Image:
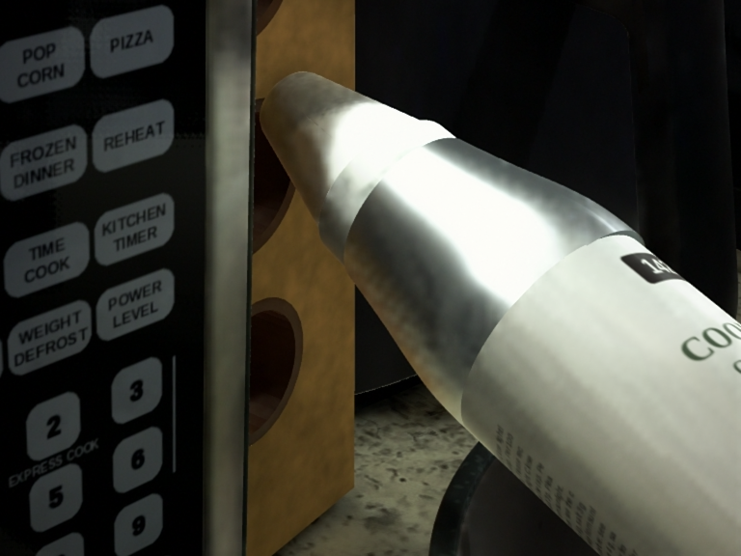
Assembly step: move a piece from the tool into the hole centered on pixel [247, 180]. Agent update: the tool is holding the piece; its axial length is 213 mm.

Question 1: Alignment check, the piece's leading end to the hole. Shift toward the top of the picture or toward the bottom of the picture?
down

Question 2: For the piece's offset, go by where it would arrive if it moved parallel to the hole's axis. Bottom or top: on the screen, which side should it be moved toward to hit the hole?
bottom

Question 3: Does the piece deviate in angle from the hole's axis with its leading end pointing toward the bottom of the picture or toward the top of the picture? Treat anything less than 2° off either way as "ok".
up

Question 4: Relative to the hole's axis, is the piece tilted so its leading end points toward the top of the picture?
yes

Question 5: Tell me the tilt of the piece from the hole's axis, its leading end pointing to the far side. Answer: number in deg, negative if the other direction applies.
3
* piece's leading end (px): (284, 98)
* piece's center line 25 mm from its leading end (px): (351, 156)
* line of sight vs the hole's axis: 55°
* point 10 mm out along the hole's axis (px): (280, 191)
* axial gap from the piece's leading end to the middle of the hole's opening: 4.0 mm
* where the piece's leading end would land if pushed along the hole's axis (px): (271, 94)
